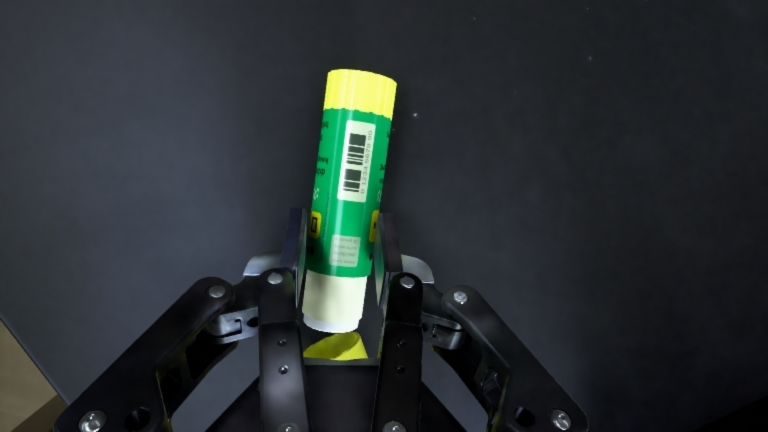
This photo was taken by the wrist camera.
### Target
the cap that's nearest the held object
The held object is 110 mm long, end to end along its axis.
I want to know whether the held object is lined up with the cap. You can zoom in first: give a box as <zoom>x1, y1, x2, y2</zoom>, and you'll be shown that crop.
<zoom>100, 72, 460, 432</zoom>
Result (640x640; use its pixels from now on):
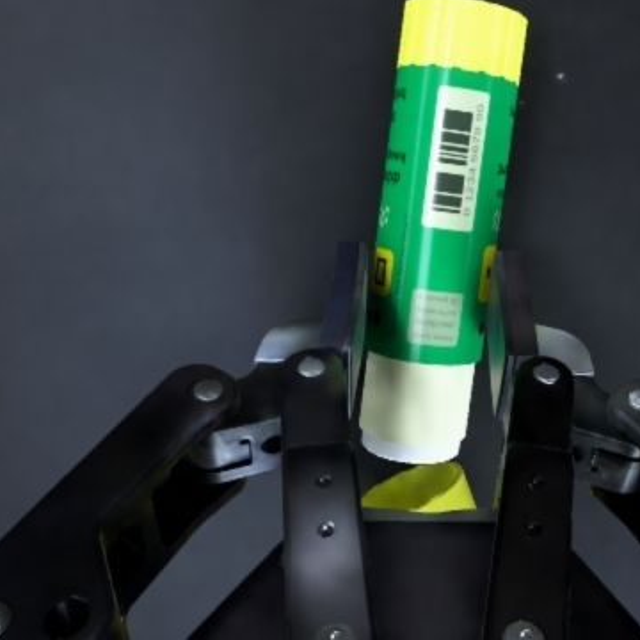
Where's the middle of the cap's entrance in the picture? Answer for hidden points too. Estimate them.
[406, 490]
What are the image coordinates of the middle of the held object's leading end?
[410, 447]
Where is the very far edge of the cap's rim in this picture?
[401, 473]
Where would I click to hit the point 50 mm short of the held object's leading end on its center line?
[435, 253]
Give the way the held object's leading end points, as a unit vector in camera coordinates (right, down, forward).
[-0.14, 0.99, 0.07]
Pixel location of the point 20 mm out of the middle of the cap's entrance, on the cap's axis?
[380, 420]
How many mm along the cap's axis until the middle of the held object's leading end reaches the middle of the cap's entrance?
11.9 mm
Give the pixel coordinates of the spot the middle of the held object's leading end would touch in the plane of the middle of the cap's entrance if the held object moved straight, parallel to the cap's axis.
[426, 489]
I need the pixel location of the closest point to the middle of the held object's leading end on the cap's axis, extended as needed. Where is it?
[391, 448]
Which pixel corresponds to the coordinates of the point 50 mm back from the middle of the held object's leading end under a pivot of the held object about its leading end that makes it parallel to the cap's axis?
[340, 263]
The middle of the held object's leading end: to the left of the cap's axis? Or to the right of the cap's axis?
right
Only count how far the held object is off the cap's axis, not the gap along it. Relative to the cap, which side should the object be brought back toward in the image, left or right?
Left
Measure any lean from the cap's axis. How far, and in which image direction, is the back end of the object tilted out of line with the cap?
26.8° to the right
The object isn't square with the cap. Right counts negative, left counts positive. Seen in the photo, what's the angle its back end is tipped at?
-26.8°
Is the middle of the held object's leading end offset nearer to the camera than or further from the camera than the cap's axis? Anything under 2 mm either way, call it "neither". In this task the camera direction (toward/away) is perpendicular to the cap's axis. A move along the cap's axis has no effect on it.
nearer
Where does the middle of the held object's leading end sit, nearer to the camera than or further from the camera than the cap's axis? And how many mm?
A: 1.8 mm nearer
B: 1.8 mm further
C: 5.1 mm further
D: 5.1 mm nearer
D
